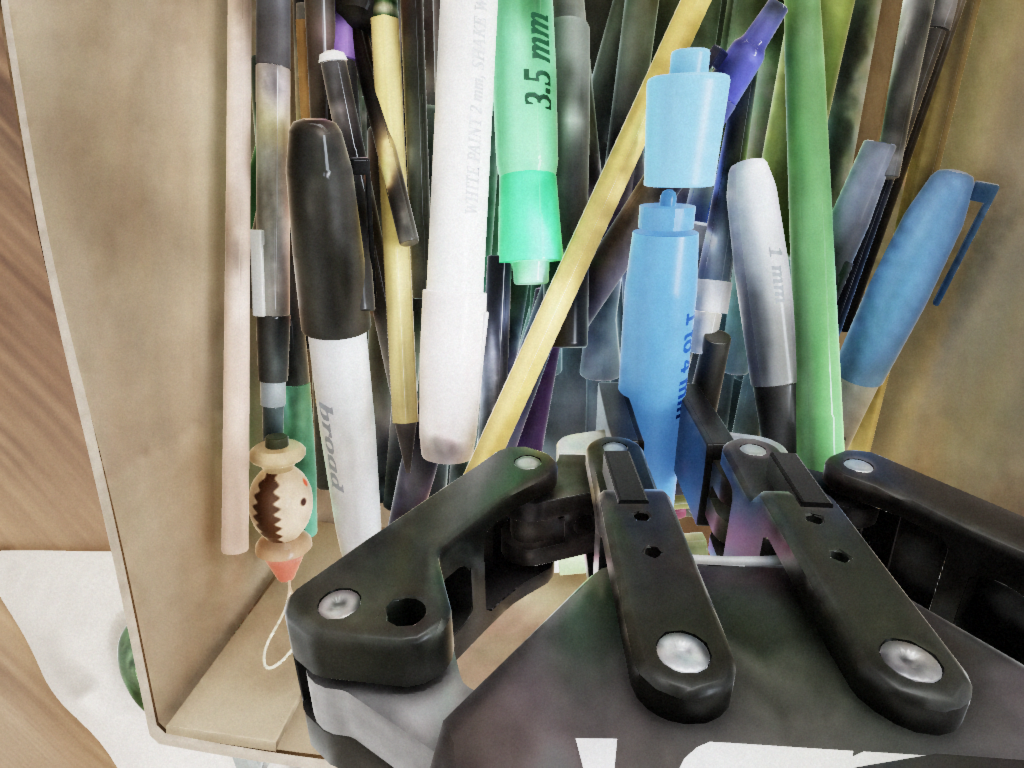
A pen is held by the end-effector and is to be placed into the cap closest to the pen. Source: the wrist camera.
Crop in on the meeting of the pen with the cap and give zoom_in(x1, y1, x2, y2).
zoom_in(530, 100, 810, 380)
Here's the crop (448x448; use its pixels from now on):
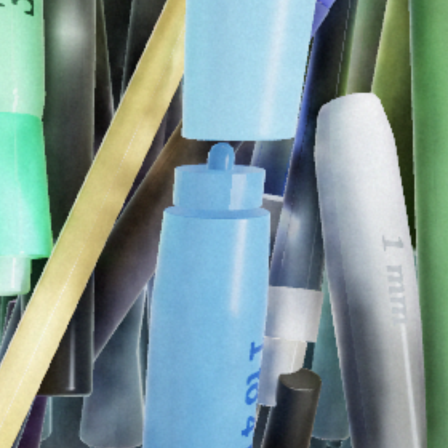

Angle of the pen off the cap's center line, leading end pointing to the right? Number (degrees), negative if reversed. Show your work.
Leading end at (222, 142)
30 mm back along its center line: (205, 342)
If it were straight, that would be at (206, 342)
The difference has a component of 0.9 px to the left
At about 6.53 px/mm, that's 0.9 / 6.53 = 0.1 mm
Its rear end leans asin(0.1 / 30) = 0° that way
Answer: 0
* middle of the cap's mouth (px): (237, 136)
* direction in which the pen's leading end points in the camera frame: [-0.01, -0.92, -0.38]
